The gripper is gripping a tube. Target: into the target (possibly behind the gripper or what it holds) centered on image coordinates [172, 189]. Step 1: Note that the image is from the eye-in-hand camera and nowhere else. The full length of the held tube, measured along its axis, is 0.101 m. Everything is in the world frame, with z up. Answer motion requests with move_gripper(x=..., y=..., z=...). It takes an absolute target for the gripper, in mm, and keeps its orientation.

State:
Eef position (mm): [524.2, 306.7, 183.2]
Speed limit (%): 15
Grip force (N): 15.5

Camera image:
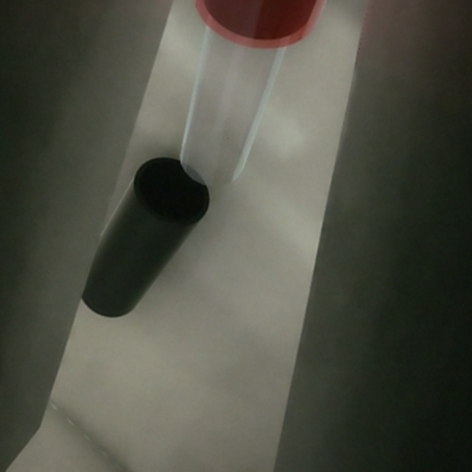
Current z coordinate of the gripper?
183.2 mm
